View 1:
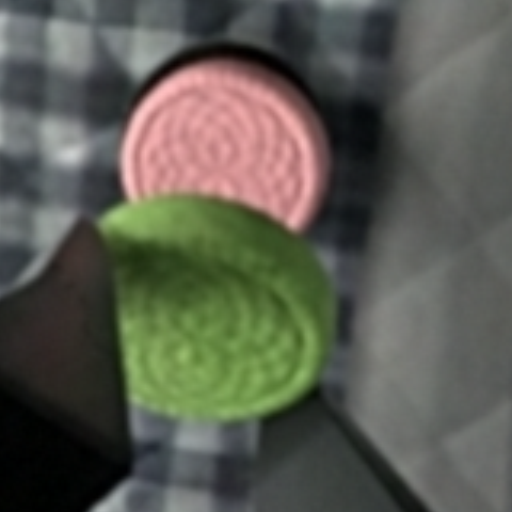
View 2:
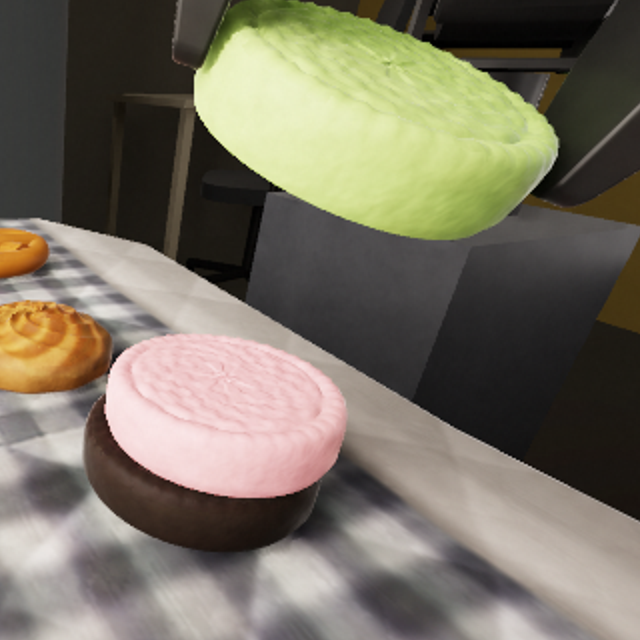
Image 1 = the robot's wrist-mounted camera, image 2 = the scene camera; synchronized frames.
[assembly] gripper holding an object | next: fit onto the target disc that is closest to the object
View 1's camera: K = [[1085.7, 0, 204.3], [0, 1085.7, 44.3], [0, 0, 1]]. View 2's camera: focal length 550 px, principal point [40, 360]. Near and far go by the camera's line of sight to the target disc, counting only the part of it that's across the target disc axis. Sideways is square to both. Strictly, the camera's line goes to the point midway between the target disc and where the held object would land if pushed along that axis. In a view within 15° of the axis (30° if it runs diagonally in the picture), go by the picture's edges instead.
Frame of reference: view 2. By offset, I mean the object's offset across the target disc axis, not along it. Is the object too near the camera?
Yes
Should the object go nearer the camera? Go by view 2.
No
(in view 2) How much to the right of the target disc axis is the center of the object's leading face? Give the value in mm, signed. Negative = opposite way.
+8.4
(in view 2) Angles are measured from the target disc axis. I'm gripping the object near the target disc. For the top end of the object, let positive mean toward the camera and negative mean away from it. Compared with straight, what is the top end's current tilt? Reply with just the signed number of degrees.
15.6
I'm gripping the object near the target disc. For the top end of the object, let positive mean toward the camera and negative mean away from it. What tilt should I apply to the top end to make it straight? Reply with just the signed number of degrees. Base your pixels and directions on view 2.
-15.6
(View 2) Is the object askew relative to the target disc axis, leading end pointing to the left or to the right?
Left
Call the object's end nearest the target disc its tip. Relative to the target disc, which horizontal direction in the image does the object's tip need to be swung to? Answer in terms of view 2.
Right
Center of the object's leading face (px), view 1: [203, 288]
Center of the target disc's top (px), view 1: [220, 171]
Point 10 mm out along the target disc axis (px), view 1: [211, 187]
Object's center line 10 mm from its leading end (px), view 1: [192, 338]
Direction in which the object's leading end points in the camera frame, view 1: [0.15, -0.56, 0.81]
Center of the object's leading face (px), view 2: [337, 142]
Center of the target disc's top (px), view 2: [224, 376]
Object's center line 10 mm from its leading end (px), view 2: [389, 64]
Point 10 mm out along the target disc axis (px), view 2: [235, 323]
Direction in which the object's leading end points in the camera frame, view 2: [-0.22, 0.64, 0.74]
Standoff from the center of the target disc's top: 38.3 mm
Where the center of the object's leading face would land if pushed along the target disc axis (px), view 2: [275, 392]
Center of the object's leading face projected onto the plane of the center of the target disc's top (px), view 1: [240, 211]
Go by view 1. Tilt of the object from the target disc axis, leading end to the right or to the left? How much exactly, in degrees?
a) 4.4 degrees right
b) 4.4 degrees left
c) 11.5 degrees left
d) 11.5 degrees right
c
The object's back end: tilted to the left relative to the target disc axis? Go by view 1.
No
